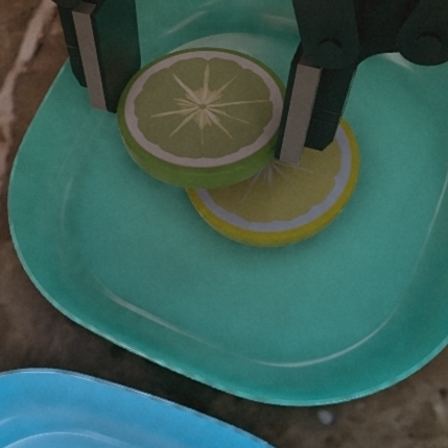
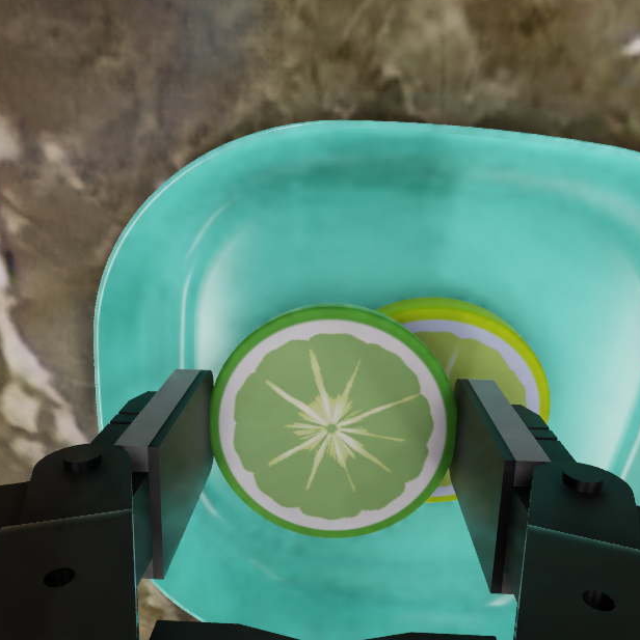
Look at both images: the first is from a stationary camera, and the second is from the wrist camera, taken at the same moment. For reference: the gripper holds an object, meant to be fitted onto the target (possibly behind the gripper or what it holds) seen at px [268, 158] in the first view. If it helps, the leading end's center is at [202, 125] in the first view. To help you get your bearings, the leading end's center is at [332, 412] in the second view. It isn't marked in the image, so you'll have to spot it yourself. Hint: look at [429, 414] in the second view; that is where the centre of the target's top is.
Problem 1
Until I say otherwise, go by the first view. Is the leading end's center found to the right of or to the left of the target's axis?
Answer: Left
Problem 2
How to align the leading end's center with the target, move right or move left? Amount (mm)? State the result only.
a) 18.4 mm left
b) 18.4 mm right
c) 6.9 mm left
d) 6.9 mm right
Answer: b
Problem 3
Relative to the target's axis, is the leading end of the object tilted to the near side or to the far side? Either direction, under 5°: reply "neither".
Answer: Near side
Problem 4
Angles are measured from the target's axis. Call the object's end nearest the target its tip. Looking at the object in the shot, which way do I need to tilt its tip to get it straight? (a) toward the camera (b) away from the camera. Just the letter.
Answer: b
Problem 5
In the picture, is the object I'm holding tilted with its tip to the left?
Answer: Yes
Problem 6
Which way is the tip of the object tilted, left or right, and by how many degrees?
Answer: Left, 6 degrees
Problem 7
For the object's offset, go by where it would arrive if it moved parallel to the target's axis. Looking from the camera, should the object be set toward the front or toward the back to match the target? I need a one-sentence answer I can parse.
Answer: It should be set toward the front.
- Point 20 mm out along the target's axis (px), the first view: [268, 122]
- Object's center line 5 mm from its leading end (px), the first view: [202, 113]
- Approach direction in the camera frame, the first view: [0.20, 0.35, 0.92]
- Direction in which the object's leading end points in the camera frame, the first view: [0.10, 0.52, 0.85]
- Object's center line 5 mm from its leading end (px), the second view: [332, 422]
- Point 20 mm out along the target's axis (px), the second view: [439, 475]
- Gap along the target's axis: 5.1 mm
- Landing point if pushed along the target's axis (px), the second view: [334, 399]
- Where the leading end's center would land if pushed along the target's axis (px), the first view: [204, 134]
